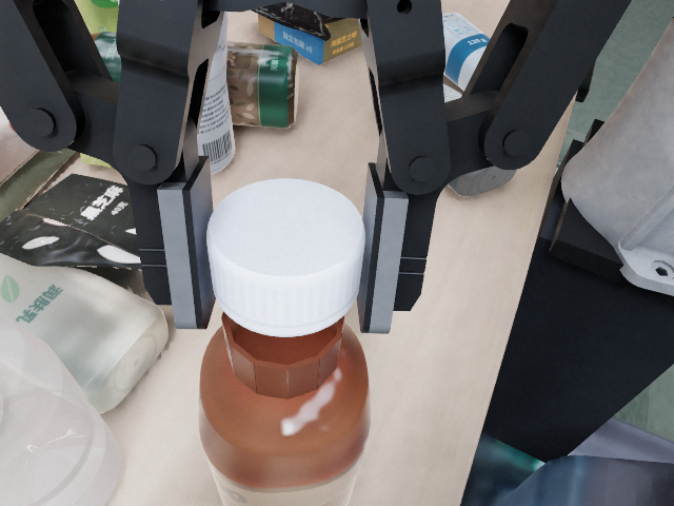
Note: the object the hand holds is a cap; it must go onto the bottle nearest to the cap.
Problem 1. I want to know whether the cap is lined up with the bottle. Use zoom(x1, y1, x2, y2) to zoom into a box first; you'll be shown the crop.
zoom(140, 130, 420, 410)
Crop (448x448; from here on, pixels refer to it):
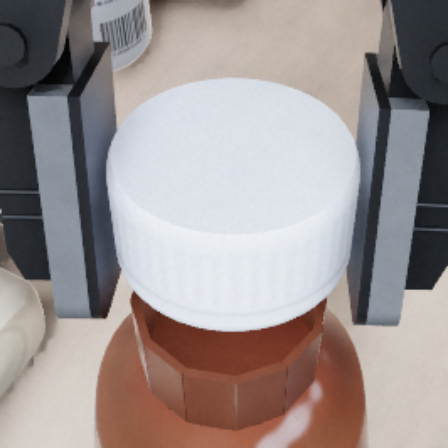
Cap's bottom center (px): [235, 244]
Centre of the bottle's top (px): [230, 294]
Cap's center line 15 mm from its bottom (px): [235, 177]
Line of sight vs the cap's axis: 44°
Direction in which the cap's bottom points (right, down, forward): [-0.06, 0.73, 0.68]
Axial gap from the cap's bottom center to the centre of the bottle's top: 6 mm
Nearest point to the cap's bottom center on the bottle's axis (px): [230, 274]
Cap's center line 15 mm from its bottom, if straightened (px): [235, 186]
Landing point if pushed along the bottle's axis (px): [235, 264]
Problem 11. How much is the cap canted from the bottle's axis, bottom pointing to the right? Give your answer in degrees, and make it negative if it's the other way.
0
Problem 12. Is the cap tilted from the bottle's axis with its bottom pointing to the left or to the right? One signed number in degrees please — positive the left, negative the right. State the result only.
0
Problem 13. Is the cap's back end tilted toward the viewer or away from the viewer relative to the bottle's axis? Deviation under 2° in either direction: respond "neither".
Away
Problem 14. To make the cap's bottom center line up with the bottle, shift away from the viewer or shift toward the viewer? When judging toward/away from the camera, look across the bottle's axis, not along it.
Toward
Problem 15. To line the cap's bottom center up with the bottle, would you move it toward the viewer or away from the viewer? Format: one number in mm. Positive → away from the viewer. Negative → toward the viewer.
-6
